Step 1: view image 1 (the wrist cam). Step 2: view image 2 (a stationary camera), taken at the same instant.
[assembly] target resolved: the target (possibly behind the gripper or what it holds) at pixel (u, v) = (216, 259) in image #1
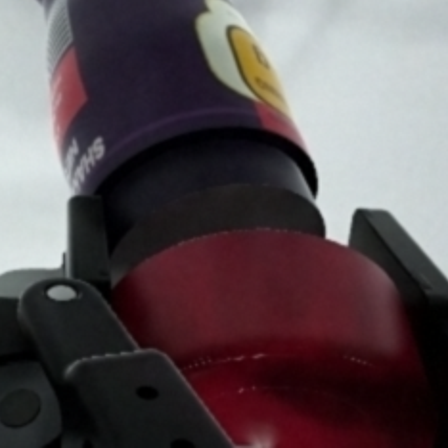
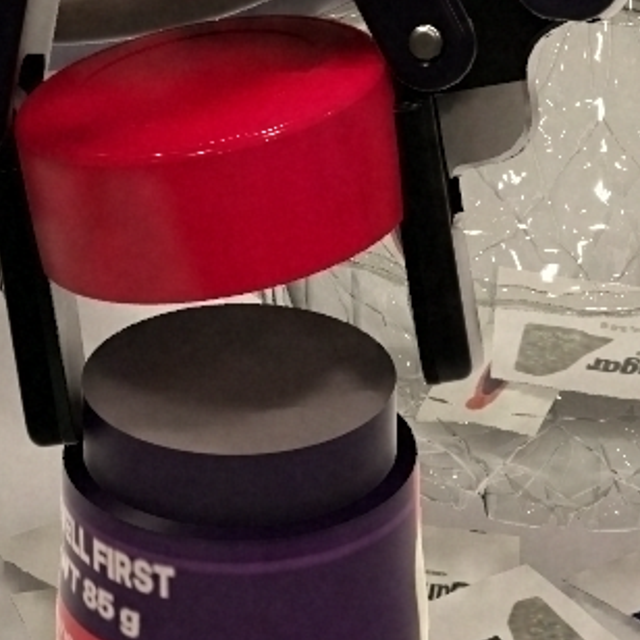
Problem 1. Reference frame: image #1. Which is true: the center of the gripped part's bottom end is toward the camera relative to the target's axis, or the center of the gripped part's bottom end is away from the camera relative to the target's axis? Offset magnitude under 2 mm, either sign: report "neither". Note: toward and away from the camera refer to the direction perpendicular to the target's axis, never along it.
Toward
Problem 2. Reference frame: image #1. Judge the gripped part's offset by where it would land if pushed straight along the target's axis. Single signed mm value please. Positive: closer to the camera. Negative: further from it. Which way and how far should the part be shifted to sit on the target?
-5.9
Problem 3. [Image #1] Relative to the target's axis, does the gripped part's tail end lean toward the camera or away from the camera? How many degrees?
8 degrees toward
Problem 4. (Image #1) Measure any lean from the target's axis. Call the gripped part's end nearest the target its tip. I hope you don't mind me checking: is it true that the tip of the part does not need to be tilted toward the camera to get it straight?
No
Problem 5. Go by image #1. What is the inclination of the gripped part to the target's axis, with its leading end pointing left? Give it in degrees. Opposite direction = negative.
-8
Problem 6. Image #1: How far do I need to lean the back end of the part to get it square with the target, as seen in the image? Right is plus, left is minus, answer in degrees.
8°
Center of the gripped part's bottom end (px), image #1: (245, 334)
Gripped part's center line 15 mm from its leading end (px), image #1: (259, 414)
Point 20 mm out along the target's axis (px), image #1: (249, 353)
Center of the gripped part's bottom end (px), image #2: (228, 225)
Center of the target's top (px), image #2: (239, 376)
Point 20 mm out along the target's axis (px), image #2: (237, 243)
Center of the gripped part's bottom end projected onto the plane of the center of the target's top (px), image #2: (230, 356)
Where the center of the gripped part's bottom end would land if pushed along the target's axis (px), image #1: (213, 241)
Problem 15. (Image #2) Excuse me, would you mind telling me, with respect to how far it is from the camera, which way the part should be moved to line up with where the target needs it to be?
Nearer the camera
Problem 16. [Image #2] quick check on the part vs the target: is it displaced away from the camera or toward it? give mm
away from the camera, 5.8 mm
